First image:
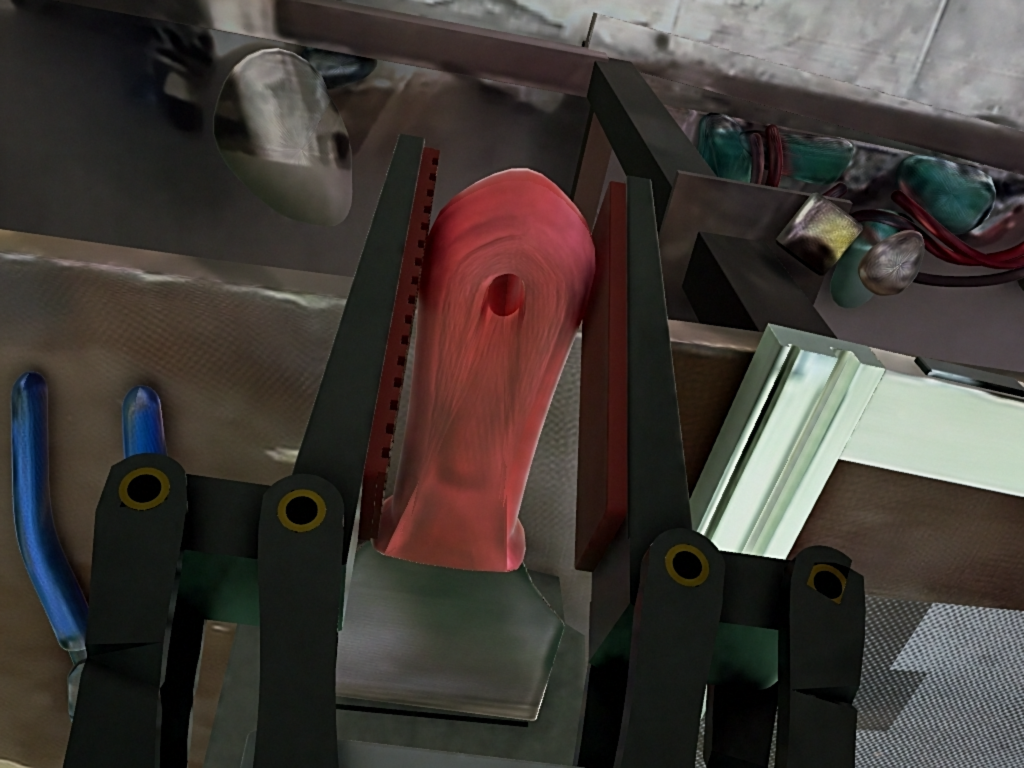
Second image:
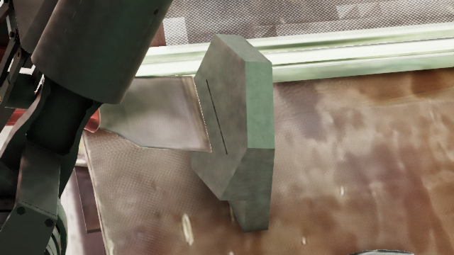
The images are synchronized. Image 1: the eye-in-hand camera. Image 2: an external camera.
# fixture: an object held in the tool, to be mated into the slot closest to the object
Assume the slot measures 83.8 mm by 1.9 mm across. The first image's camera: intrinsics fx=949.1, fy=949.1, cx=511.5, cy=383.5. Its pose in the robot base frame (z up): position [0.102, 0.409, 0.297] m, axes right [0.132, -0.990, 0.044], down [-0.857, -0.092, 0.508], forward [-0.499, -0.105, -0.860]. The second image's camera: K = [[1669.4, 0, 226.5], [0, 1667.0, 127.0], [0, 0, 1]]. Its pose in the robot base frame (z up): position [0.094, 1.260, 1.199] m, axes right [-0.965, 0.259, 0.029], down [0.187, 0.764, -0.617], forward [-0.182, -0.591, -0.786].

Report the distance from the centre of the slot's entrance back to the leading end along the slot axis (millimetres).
14.3 mm
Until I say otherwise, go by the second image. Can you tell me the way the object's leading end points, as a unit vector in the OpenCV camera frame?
[0.92, 0.02, 0.38]
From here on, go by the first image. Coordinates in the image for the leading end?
(411, 704)
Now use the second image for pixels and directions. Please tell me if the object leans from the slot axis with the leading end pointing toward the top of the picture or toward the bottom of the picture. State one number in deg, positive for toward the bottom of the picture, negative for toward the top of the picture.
-0.7
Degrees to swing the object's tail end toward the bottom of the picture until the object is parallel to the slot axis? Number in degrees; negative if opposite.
-0.7
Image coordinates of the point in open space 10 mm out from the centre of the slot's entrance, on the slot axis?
(205, 115)
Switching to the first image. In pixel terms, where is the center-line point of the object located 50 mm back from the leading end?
(427, 630)
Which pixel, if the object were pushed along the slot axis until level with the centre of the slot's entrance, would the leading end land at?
(407, 721)
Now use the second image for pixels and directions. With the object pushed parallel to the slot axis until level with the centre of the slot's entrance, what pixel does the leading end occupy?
(217, 114)
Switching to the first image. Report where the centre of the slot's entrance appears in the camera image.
(407, 713)
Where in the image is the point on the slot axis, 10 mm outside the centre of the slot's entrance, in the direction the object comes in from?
(410, 701)
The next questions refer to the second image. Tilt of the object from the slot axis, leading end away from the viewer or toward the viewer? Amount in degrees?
Toward, 0.4 degrees
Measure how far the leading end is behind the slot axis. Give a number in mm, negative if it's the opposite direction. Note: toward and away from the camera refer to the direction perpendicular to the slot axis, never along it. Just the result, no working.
-2.2
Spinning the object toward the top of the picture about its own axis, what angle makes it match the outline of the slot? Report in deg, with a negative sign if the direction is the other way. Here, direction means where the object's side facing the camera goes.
+1.9
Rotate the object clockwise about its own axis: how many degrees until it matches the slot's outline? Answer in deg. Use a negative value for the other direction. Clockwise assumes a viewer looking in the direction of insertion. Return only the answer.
-1.9
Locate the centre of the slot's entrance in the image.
(216, 116)
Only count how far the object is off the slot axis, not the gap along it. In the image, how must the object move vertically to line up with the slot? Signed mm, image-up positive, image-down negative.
-2.0 mm
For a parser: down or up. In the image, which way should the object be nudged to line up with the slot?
down
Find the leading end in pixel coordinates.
(202, 113)
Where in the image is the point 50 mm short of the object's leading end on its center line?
(147, 112)
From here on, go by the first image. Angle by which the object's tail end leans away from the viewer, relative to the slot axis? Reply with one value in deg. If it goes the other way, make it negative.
+0.8
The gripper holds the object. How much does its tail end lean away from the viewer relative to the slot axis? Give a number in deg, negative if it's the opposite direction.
+0.8
